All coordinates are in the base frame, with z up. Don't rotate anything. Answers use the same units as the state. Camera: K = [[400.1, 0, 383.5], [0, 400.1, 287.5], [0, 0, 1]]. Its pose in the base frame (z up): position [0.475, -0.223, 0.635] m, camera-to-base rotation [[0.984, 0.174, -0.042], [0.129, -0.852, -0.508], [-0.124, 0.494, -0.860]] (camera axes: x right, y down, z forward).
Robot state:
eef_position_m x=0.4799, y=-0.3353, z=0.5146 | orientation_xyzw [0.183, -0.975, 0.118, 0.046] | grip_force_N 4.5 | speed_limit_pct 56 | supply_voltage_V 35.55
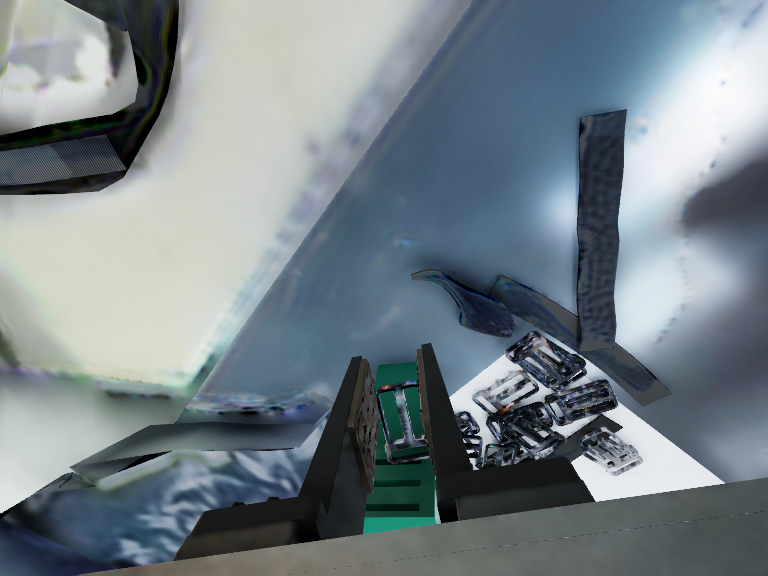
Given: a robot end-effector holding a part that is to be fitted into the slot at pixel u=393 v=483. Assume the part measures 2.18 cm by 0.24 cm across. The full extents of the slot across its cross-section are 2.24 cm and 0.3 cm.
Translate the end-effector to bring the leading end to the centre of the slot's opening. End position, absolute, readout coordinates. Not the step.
x=0.4731, y=-0.3432, z=0.5219
